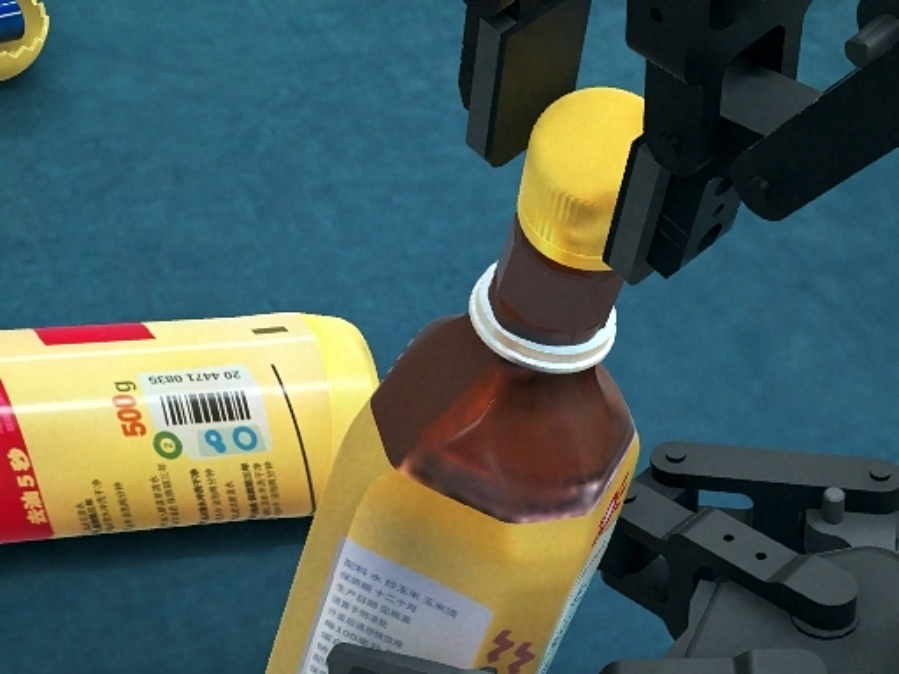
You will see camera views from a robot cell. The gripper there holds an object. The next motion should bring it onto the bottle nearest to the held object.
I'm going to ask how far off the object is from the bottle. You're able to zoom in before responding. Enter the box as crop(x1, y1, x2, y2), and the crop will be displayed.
crop(460, 10, 750, 300)
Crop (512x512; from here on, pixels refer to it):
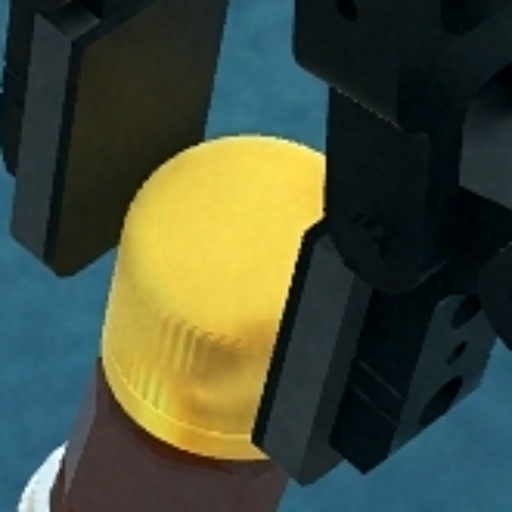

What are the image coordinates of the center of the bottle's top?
[199, 405]

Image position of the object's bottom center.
[229, 350]

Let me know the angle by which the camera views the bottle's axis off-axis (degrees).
52°

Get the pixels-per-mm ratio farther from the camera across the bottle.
5.7

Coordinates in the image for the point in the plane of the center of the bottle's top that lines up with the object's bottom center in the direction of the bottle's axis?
[211, 396]

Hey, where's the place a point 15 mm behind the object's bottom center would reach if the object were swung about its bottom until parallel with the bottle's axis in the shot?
[271, 244]

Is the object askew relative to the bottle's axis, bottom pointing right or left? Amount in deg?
right, 6°

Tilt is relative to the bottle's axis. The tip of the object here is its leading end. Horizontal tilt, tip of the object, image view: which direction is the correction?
Left

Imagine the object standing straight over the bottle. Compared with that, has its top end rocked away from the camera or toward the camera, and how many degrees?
Toward the camera, 14 degrees.

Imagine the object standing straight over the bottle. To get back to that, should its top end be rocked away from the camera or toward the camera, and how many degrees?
Away from the camera, 14 degrees.

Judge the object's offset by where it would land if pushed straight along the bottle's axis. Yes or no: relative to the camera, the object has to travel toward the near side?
Yes

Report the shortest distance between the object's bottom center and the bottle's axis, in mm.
2.5 mm
